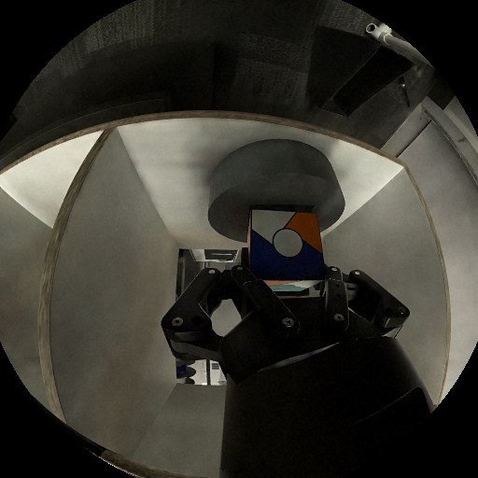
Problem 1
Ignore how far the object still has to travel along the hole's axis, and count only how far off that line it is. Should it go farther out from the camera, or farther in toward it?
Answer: Farther out from the camera, 3 mm.
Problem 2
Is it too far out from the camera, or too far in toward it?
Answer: Too far in toward the camera, 3 mm.
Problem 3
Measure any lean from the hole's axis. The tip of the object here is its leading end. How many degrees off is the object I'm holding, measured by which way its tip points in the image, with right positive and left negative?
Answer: 3°
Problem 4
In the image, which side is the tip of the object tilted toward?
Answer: Right
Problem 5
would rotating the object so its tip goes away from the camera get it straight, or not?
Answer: no
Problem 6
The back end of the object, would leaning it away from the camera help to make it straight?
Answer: Yes
